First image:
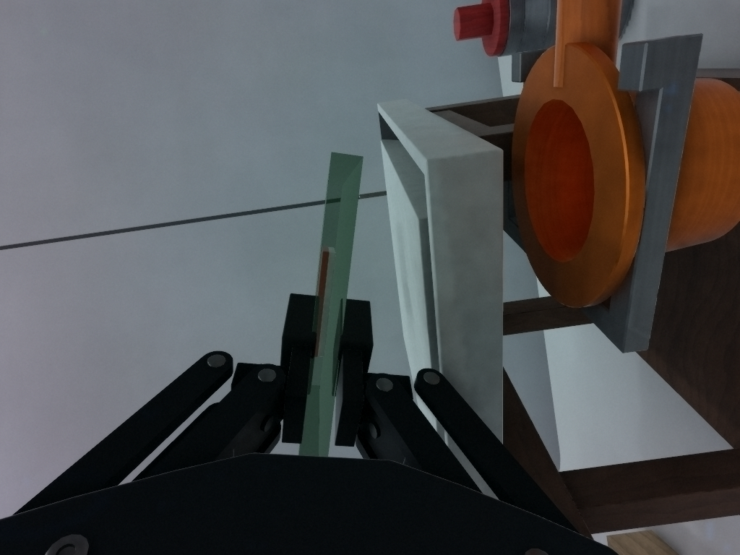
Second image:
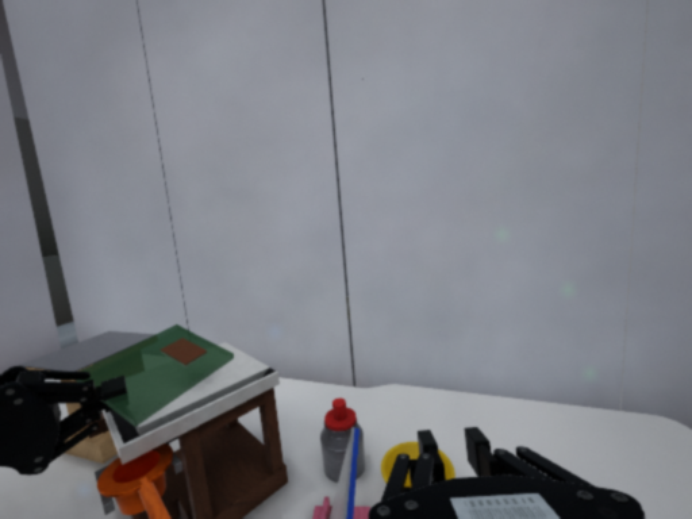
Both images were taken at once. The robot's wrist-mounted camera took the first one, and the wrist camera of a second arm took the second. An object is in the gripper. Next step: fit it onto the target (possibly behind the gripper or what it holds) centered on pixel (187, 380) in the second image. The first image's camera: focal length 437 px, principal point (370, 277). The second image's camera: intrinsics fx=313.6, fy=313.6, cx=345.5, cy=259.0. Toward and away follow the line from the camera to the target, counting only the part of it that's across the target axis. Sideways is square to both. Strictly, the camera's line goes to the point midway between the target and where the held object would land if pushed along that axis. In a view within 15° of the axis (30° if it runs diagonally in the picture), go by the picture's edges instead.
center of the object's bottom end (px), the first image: (333, 314)
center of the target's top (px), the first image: (408, 296)
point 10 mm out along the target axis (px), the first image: (383, 299)
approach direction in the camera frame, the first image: [0.99, -0.14, -0.01]
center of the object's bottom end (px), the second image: (160, 368)
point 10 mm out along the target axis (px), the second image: (185, 371)
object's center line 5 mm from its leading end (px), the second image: (159, 364)
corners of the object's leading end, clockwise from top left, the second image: (74, 379), (177, 329), (233, 358), (135, 427)
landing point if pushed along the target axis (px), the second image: (165, 393)
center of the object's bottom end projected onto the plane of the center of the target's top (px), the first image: (414, 303)
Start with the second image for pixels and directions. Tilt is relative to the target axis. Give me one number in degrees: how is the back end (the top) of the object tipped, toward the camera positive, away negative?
+16°
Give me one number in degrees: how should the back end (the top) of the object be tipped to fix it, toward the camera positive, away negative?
-16°
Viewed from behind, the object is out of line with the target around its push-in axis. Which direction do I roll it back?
Clockwise
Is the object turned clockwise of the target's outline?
No.
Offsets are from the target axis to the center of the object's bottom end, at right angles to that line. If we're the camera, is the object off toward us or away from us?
toward us
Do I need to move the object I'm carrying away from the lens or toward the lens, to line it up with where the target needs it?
I need to move it away from the lens.
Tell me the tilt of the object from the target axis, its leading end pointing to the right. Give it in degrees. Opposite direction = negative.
-2
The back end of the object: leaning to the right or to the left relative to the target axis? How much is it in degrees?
2° right
